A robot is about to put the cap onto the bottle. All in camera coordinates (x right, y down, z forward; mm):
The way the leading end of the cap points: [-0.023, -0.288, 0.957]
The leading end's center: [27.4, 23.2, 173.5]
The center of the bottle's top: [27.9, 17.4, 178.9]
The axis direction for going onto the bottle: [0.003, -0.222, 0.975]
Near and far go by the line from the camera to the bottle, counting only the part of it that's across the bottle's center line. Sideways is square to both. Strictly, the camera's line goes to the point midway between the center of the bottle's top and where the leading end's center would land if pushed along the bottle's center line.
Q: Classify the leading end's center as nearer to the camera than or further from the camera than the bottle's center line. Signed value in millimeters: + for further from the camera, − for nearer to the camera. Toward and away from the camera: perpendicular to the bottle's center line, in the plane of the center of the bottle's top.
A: 4

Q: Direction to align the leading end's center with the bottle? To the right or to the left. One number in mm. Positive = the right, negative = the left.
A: 2

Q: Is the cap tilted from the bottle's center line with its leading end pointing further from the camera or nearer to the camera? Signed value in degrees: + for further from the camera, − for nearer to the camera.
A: -4
